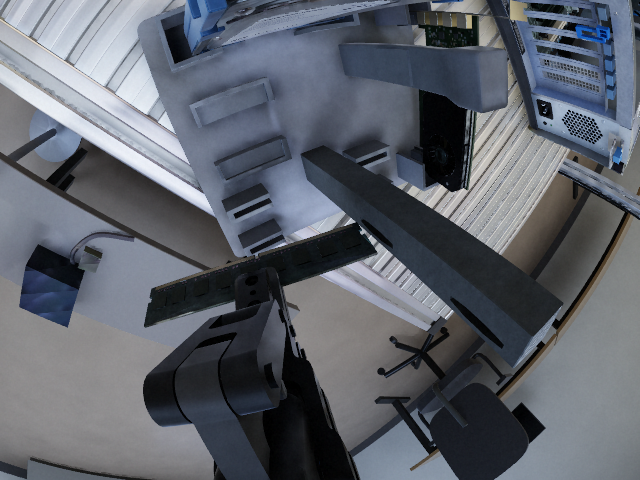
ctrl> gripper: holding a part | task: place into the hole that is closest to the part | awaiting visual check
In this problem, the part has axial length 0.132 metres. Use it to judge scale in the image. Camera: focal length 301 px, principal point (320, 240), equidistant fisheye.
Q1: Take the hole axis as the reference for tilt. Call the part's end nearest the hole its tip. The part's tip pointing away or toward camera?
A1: toward
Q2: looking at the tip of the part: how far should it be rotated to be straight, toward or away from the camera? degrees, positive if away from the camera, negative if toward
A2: +7°
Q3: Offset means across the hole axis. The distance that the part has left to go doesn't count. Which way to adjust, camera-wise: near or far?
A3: Far.
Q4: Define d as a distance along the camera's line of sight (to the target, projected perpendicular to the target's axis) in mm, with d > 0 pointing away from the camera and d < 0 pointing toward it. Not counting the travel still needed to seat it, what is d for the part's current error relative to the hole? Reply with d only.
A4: -4.0
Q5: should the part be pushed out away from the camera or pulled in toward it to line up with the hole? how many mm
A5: pushed out away from the camera, 4.0 mm
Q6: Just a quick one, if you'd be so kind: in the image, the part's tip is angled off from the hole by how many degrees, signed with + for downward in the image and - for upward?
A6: +8°
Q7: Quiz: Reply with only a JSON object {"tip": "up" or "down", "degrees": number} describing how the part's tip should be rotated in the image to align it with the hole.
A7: {"tip": "up", "degrees": 8}
